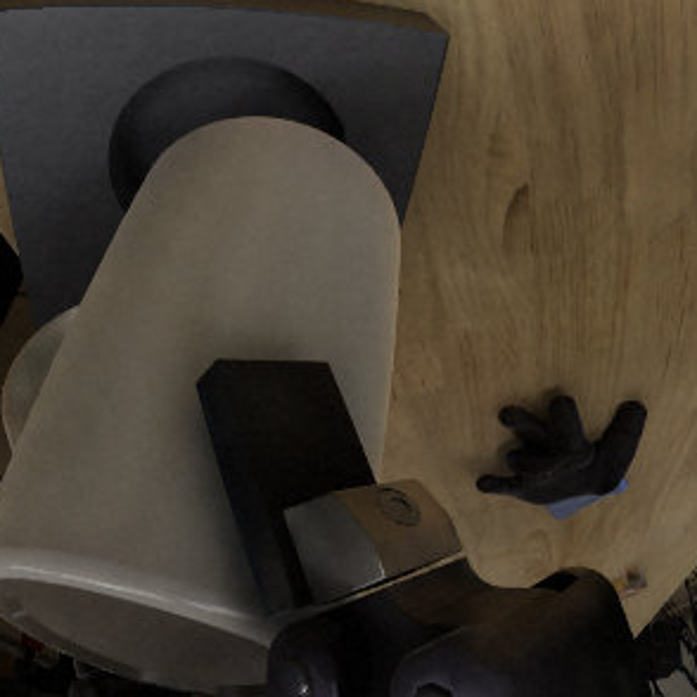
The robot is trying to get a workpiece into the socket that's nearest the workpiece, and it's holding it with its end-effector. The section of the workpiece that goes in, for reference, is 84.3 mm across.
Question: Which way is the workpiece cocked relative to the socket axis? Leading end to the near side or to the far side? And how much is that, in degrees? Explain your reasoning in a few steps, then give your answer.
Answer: If it were straight, the workpiece would be seen about 35° from end-on
It's seen about 35° from end-on
Its back end leans 35 - 35 = 0°
Final answer: 0°
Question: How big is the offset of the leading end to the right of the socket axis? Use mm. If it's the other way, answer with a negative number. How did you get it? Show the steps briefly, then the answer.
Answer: Leading end at [265, 238], socket at [228, 172]
Gap along the axis ≈ 32.3 mm
Pushed straight in, it lands at [265, 187]
Its miss has a component of 37.9 px right
Scale that way ≈ 2.79 px/mm
Offset = 37.9 / 2.79 = 13.6 mm
Final answer: 13.6
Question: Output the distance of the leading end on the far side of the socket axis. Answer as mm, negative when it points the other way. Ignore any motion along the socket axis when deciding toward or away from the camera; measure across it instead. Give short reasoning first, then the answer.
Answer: Leading end at [265, 238], socket at [228, 172]
Gap along the axis ≈ 32.3 mm
Pushed straight in, it lands at [265, 187]
Its miss has a component of 13.7 px to the far side
Scale that way ≈ 2.4 px/mm
Offset = 13.7 / 2.4 = 5.7 mm
Final answer: 5.7
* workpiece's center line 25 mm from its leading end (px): [252, 286]
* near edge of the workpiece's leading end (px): [275, 115]
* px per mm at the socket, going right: 2.8
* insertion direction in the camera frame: [0.07, -0.71, 0.70]
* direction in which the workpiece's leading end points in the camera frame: [0.22, -0.68, 0.70]
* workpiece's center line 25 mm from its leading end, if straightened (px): [265, 289]
